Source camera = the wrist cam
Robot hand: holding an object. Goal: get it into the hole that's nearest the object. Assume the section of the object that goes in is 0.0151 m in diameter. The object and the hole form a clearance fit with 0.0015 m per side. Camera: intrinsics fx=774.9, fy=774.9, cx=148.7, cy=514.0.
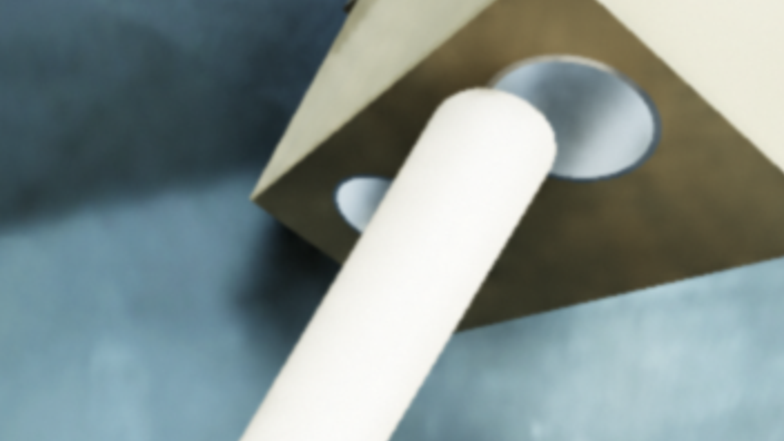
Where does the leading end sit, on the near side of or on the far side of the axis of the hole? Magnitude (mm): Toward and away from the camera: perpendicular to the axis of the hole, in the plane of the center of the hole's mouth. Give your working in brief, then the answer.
Leading end at (500, 123), hole at (565, 123)
Gap along the axis ≈ 1.5 mm
Pushed straight in, it lands at (506, 112)
Its miss has a component of 9.8 px to the far side
Scale that way ≈ 6.3 px/mm
Offset = 9.8 / 6.3 = 1.6 mm
Final answer: 1.6 mm to the far side

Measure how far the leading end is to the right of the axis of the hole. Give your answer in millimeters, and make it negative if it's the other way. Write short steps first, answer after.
Leading end at (500, 123), hole at (565, 123)
Gap along the axis ≈ 1.5 mm
Pushed straight in, it lands at (506, 112)
Its miss has a component of 57.5 px left
Scale that way ≈ 8.98 px/mm
Offset = 57.5 / 8.98 = 6.4 mm
Final answer: -6.4

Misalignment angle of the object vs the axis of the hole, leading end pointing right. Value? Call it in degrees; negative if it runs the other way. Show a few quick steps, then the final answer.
Leading end at (500, 123)
30 mm back along its center line: (371, 348)
If it were straight, that would be at (383, 347)
The difference has a component of 10.5 px left
At about 8.75 px/mm, that's 10.5 / 8.75 = 1.2 mm
Its tail end leans asin(1.2 / 30) = 2° that way, so its leading end points right
Final answer: 2

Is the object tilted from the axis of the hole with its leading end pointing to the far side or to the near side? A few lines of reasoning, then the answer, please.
If it were straight, the object would be seen about 54° from end-on
It's seen about 58° from end-on
Its tail end leans 58 - 54 = 4° to the far side, so its leading end points to the near side
Final answer: near side
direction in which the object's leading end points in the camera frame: [0.50, -0.87, -0.02]
